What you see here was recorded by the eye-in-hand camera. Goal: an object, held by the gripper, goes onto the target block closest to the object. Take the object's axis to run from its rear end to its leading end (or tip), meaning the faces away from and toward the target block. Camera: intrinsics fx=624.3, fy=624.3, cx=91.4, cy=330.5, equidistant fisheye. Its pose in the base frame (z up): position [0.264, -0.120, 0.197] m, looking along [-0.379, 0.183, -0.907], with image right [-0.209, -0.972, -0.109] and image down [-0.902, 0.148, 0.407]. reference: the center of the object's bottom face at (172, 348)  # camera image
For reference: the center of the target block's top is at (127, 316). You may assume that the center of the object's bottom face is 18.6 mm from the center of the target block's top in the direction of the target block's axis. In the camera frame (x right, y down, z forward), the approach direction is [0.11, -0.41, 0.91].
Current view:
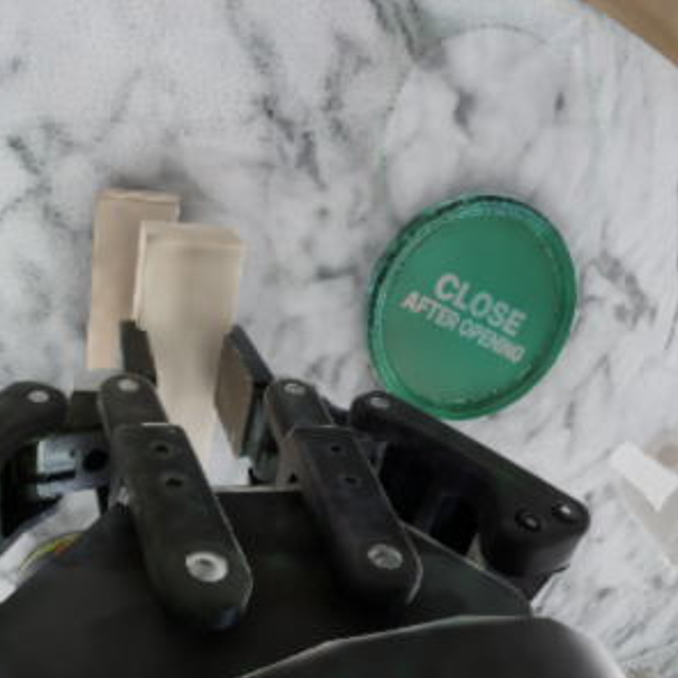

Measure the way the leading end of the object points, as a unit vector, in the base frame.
[0.06, 0.12, -0.99]
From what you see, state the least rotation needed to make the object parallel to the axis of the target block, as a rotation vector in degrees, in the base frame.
[-7, 3, 0]
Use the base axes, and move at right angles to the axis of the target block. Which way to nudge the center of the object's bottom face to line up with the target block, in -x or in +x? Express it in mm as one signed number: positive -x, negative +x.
-4.4
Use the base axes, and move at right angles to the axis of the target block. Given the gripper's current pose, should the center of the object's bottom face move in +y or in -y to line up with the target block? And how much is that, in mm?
+y, 13.2 mm
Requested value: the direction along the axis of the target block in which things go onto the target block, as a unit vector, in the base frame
[0.00, 0.00, -1.00]
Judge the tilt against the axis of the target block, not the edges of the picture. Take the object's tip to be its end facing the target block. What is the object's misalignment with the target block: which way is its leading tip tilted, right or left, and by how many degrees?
Left, 7 degrees
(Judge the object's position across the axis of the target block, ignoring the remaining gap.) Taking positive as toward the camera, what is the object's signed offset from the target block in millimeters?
-1.3 mm
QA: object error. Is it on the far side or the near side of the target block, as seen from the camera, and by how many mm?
Far side, 1.3 mm
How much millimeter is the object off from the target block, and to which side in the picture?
13.9 mm to the right
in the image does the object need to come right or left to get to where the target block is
left
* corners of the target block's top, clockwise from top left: (94, 195), (180, 202), (156, 422), (82, 414)
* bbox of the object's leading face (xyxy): [118, 219, 232, 453]
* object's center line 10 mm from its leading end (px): (176, 365)
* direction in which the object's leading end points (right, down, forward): [-0.02, -0.44, 0.90]
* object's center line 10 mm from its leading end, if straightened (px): (172, 364)
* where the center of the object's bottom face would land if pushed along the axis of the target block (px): (171, 323)
